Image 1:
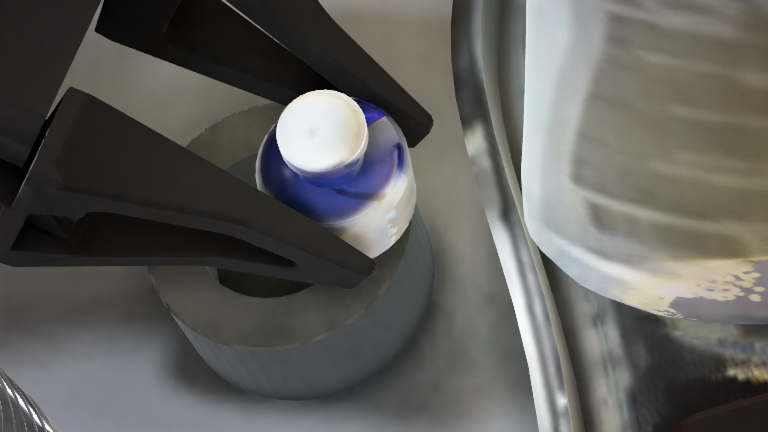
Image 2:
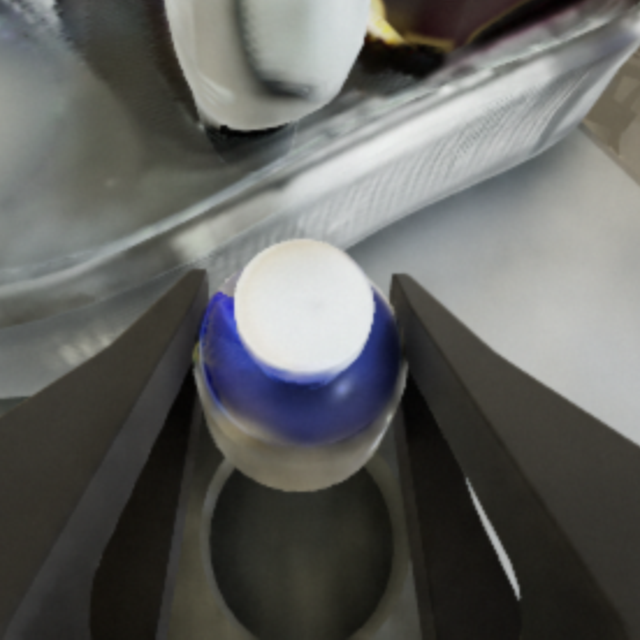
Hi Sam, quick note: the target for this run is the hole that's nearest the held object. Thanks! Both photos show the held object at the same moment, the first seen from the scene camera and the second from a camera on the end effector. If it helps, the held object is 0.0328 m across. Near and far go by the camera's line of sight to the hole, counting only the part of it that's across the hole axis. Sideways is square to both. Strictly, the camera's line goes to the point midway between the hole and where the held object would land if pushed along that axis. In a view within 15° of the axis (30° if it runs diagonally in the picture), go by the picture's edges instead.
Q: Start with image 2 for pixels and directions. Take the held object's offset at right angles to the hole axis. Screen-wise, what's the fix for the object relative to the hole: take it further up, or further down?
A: Take it further down on the screen.
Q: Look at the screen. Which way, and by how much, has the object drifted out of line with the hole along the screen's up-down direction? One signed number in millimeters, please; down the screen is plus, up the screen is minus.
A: -19.7 mm
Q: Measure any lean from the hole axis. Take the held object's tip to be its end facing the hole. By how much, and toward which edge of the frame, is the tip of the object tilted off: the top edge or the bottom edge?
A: 4° toward the bottom edge
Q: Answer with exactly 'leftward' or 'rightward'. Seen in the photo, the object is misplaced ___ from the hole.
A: leftward
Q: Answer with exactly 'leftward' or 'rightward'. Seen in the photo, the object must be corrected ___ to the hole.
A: rightward
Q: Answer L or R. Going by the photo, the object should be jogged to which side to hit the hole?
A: R
